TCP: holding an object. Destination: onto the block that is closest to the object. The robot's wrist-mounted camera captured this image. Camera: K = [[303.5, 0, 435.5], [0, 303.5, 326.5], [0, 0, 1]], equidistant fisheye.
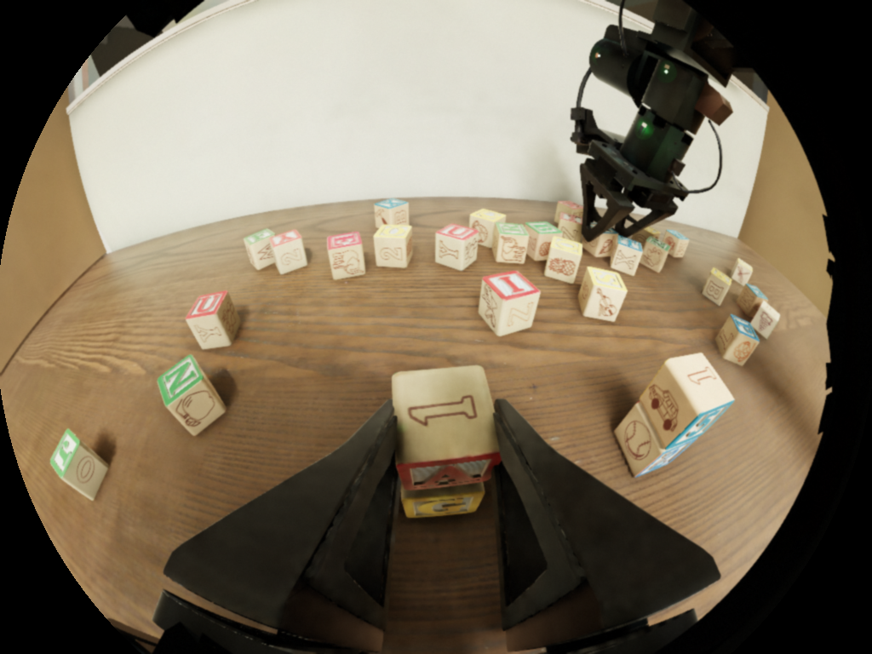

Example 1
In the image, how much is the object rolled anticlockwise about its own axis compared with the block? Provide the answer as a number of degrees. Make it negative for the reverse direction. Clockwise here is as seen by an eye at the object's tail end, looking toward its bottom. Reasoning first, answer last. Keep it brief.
Across its bottom, its midline runs from (402, 451) to (480, 443)
Matched to the block, that would run from (402, 451) to (480, 444)
So it's rolled about 1° anticlockwise
So: 1

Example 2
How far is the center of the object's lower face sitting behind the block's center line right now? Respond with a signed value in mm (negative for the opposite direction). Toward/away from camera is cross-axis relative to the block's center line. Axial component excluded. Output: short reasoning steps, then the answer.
Bottom at (441, 448), block at (439, 459)
Gap along the axis ≈ 4.0 mm
Pushed straight on, it lands at (441, 452)
Its miss has a component of 6.2 px away from the viewer
Scale that way ≈ 2.35 px/mm
Offset = 6.2 / 2.35 = 2.6 mm
So: 2.6

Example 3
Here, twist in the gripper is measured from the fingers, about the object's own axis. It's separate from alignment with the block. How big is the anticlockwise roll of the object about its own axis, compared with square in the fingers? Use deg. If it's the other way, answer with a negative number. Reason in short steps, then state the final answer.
Across its bottom, its midline runs from (402, 451) to (480, 443)
Square in the fingers, that would run from (402, 446) to (480, 448)
So it's rolled about 8° anticlockwise
So: 8

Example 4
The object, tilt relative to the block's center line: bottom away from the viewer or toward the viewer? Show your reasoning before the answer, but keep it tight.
Bottom at (441, 448)
30 mm back along its center line: (444, 410)
If it were straight, that would be at (444, 402)
The difference has a component of 7.2 px toward the viewer
At about 2.85 px/mm, that's 7.2 / 2.85 = 2.5 mm
Its tail end leans asin(2.5 / 30) = 5° that way, so its bottom points away from the viewer
So: Away

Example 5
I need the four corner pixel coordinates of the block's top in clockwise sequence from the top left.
(399, 426), (471, 421), (484, 492), (402, 500)

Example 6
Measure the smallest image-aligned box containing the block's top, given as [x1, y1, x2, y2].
[399, 421, 484, 500]
